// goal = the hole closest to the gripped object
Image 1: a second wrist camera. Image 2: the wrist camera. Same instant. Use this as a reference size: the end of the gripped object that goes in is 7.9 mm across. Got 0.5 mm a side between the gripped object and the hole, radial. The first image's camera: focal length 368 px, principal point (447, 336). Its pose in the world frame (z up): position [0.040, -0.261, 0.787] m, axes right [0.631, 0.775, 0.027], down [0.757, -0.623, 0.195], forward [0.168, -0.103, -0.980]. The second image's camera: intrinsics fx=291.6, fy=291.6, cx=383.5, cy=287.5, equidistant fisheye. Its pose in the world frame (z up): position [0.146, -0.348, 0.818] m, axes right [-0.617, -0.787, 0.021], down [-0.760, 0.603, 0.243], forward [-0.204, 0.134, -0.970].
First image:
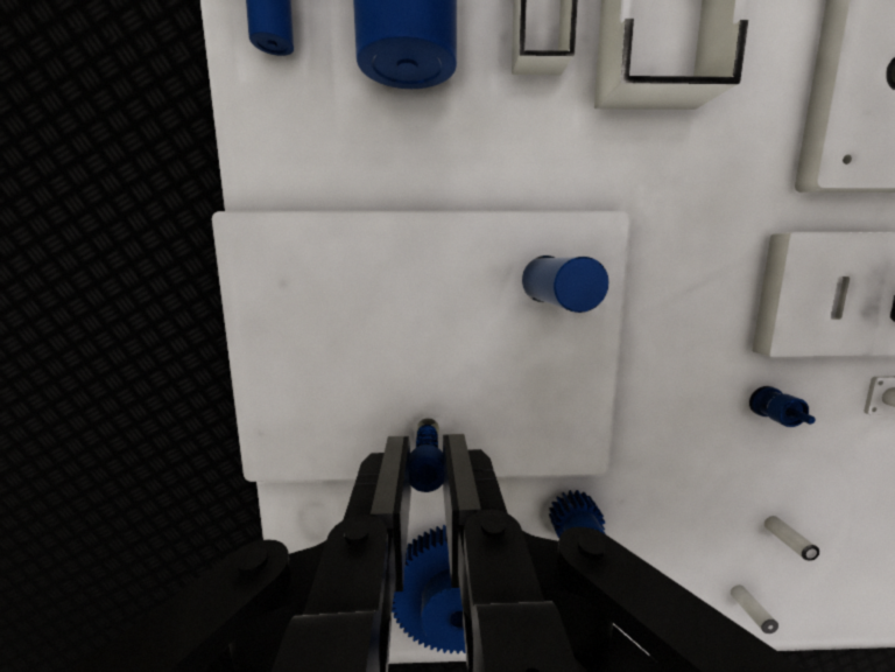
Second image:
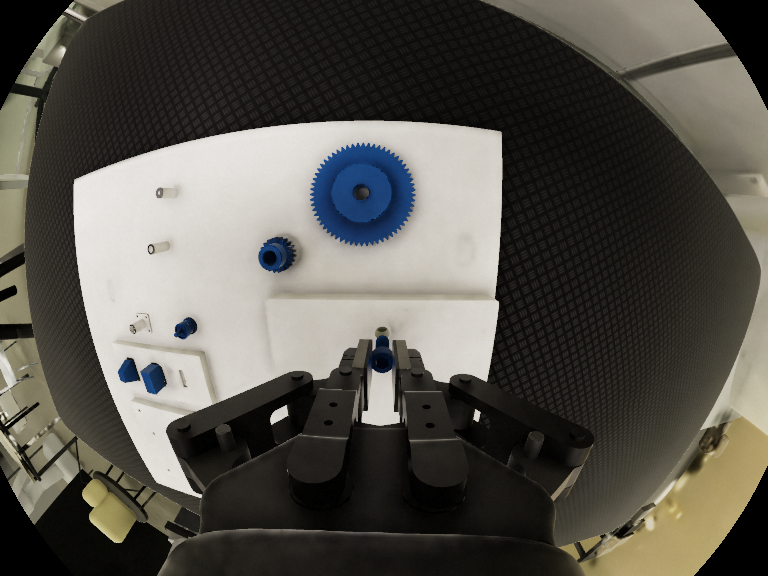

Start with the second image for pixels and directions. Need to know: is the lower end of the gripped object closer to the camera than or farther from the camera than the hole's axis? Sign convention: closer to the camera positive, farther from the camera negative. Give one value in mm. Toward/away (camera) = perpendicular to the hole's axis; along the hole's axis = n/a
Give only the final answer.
-1.6
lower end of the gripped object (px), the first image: (427, 434)
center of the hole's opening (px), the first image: (427, 429)
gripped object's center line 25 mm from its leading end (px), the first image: (426, 469)
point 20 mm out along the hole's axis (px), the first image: (426, 454)
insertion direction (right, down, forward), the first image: [-0.03, -0.20, 0.98]
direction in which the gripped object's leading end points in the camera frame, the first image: [-0.05, -0.19, 0.98]
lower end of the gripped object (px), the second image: (382, 340)
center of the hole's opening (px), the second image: (382, 333)
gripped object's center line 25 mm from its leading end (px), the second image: (382, 360)
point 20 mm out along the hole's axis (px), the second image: (382, 347)
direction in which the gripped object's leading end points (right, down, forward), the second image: [0.00, -0.25, 0.97]
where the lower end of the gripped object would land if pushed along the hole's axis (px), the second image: (382, 335)
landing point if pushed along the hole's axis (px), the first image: (427, 425)
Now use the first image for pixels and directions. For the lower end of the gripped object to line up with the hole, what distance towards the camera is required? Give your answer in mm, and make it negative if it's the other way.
-1.6
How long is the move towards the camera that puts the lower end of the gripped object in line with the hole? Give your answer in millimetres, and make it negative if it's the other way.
-1.6
